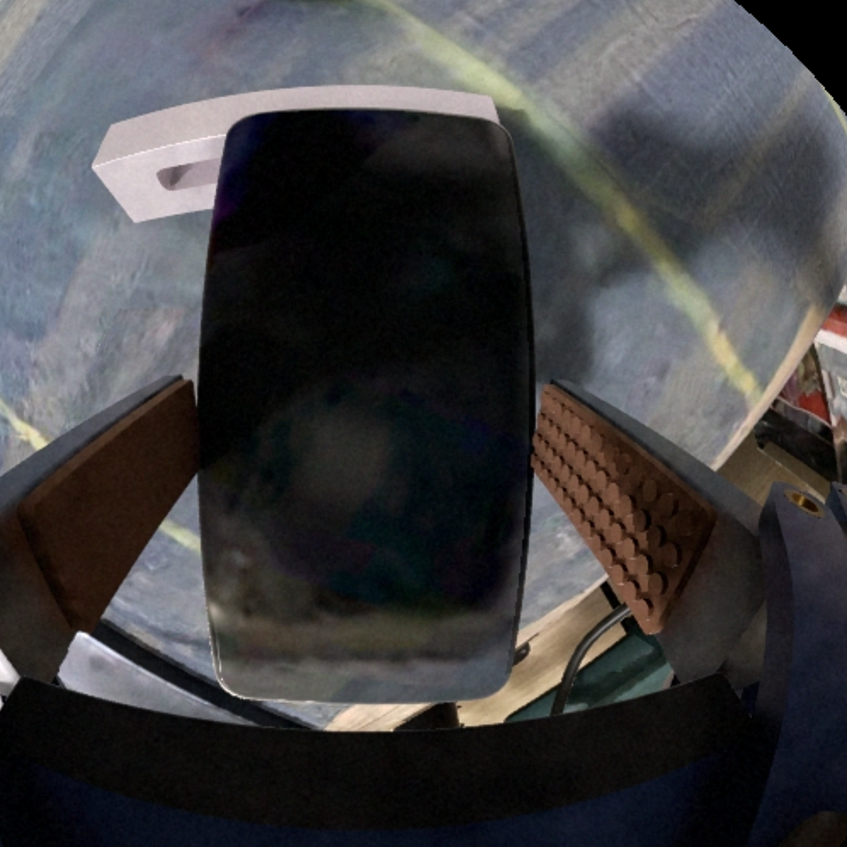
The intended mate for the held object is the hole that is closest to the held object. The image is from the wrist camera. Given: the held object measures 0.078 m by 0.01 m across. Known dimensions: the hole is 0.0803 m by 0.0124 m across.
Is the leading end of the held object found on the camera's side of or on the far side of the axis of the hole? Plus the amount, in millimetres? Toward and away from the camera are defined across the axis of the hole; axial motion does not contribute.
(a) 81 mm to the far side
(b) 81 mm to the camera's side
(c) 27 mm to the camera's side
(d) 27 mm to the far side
c
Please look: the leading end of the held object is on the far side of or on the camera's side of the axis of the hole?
Camera's side
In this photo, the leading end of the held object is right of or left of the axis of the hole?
Right
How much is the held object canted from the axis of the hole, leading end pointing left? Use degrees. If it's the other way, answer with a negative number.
+1
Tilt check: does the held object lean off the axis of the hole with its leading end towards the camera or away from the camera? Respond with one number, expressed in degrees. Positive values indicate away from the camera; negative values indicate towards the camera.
-9
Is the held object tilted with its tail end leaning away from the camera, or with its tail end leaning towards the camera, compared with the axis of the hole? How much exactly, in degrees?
9° away
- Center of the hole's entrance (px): (272, 164)
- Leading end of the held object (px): (370, 114)
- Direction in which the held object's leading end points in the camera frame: [0.01, -1.00, -0.10]
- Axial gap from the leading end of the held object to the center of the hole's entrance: 3 mm
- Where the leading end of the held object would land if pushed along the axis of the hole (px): (370, 108)
